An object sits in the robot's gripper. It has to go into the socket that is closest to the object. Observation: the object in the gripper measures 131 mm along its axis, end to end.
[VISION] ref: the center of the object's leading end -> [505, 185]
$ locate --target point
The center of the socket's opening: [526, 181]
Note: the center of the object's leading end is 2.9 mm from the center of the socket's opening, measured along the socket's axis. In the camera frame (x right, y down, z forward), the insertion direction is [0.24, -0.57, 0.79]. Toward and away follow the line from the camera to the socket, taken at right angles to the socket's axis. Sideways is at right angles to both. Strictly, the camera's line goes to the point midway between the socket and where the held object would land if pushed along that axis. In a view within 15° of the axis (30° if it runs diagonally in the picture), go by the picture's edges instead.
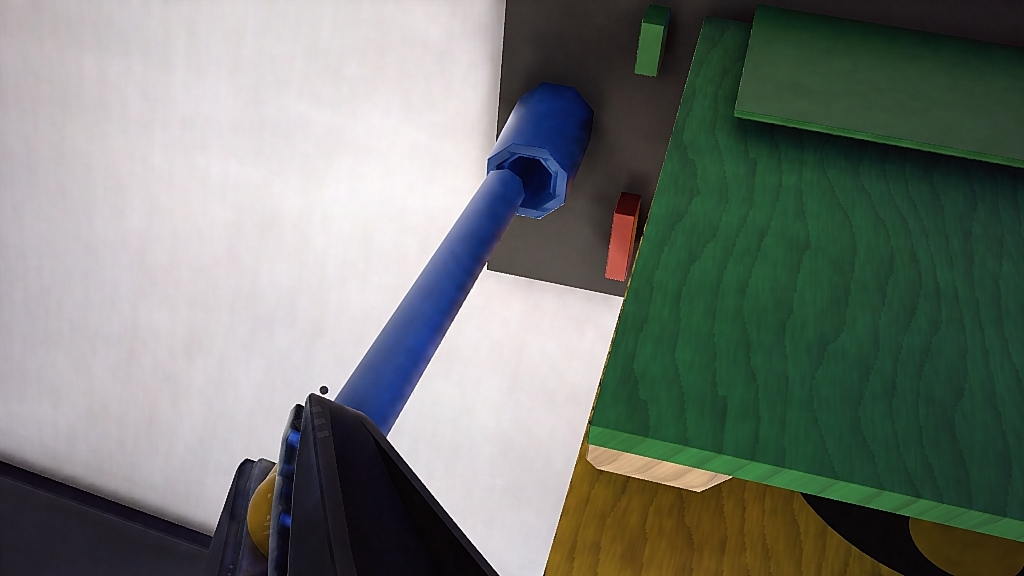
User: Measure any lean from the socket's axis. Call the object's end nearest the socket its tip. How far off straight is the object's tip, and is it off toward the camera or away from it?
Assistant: 11.0°, away from the camera
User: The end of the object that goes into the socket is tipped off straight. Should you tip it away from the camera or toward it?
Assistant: toward
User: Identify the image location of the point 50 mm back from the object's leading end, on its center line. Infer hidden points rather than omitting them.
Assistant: [448, 277]
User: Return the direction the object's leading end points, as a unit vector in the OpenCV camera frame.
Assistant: [0.20, -0.41, 0.89]
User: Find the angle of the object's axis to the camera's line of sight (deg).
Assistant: 22.9 degrees
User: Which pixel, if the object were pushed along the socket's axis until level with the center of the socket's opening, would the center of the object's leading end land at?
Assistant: [509, 178]
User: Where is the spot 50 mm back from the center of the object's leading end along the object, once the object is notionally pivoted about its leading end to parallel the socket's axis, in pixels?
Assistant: [439, 321]
